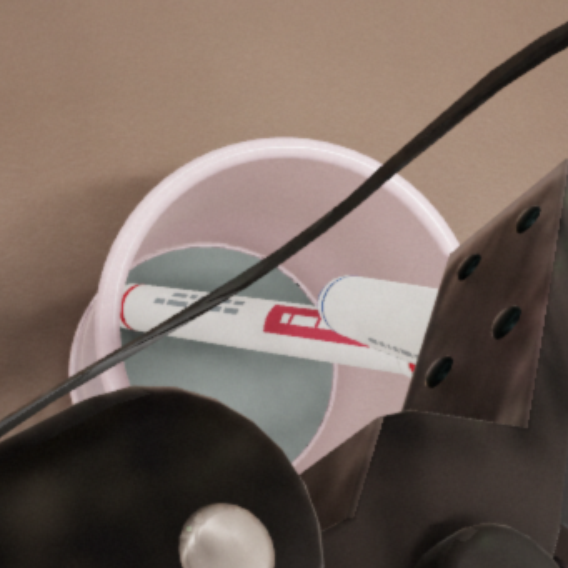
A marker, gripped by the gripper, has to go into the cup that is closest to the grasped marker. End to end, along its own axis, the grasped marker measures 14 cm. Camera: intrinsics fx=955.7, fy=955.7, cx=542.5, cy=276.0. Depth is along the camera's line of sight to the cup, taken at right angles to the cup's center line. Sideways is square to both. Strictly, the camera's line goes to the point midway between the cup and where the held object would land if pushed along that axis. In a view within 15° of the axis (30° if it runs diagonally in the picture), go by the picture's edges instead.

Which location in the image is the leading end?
(341, 303)
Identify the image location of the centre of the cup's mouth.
(311, 324)
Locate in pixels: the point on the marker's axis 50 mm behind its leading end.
(413, 323)
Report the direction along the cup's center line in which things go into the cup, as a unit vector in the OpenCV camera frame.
[-0.51, 0.19, 0.84]
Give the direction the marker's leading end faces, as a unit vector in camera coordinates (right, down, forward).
[-0.45, -0.05, 0.89]
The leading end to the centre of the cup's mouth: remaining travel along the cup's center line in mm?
1.4 mm
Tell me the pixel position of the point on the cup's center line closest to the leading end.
(313, 323)
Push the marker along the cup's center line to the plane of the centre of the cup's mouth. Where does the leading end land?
(339, 304)
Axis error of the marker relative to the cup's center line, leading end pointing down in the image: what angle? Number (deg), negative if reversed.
-10
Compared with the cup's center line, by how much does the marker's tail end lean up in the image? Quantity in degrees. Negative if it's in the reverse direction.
-10
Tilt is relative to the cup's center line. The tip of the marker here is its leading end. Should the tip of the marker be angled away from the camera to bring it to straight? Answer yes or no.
no
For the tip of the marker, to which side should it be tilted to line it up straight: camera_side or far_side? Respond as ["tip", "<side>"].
["tip", "camera_side"]
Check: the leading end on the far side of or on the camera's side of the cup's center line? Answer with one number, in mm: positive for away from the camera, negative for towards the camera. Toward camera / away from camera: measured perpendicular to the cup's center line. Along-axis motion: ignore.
8.2
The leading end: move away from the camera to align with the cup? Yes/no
no
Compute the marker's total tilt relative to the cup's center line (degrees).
14°
